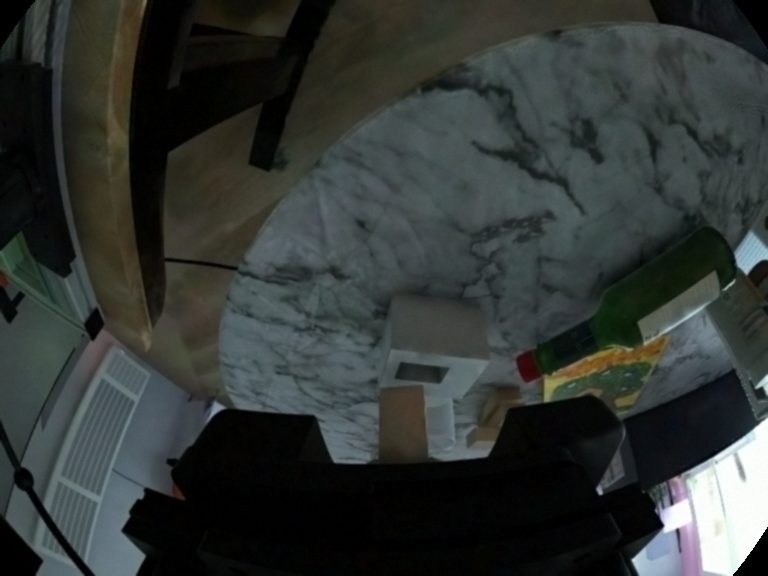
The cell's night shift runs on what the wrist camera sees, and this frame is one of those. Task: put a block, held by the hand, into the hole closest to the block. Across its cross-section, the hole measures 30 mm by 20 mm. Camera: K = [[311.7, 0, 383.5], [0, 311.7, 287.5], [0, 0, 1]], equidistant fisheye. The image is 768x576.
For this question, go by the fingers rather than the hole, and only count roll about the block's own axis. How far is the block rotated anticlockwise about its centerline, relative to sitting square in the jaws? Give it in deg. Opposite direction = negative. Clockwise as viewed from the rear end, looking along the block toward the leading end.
6
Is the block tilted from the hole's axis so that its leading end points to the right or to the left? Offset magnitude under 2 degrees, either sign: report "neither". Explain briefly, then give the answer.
Leading end at (402, 392)
30 mm back along its center line: (404, 439)
If it were straight, that would be at (401, 440)
The difference has a component of 3.1 px to the right
At about 1.88 px/mm, that's 3.1 / 1.88 = 1.6 mm
Its rear end leans asin(1.6 / 30) = 3° that way, so its leading end points to the left
Answer: left
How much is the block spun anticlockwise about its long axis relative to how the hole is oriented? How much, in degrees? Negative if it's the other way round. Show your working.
Across its leading end, its midline runs from (381, 393) to (424, 390)
Matched to the hole, that would run from (381, 390) to (423, 393)
So it's rolled about 18° anticlockwise
Answer: 18
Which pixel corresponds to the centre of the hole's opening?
(421, 373)
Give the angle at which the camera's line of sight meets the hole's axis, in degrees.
59 degrees
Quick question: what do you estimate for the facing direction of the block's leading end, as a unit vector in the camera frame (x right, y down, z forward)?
[0.01, -0.65, 0.76]
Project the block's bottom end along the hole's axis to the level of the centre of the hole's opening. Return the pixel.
(403, 373)
